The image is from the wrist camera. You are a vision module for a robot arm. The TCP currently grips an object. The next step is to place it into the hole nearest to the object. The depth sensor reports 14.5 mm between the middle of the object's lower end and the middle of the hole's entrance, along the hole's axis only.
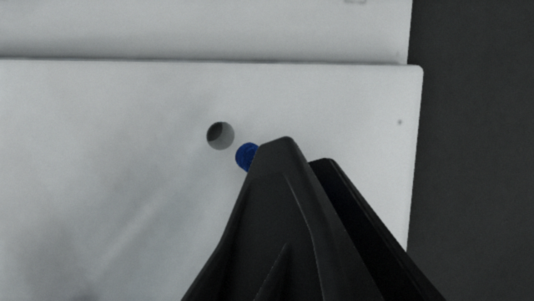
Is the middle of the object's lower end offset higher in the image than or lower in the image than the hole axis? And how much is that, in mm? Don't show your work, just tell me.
Lower, 3.3 mm

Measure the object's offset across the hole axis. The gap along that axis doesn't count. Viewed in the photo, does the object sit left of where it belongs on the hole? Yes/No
No

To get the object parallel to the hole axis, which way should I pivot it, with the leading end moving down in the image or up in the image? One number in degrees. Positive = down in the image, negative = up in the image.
+5

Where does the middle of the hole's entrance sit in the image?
(220, 135)

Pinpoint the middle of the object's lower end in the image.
(247, 155)

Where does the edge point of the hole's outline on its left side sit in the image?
(206, 136)

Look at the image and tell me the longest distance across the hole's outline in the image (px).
29 px

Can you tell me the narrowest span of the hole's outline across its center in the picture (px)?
27 px

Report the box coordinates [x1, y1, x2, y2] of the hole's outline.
[207, 121, 234, 149]

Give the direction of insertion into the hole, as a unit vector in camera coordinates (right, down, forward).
[-0.35, -0.21, 0.91]

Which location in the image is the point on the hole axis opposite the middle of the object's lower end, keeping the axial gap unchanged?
(234, 145)

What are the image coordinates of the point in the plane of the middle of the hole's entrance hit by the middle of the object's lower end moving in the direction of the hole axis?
(232, 145)
